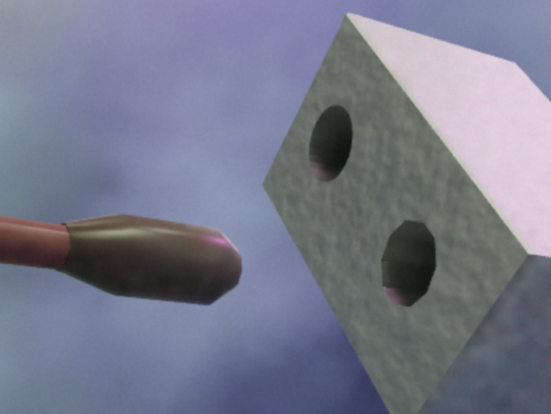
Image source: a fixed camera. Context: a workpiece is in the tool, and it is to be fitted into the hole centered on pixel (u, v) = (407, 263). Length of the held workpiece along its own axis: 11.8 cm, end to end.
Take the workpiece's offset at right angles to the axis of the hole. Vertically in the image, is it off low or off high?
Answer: Low
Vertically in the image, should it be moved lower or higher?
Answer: Higher
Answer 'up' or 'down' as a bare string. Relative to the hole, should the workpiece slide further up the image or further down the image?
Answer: up
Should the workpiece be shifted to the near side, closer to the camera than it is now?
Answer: No
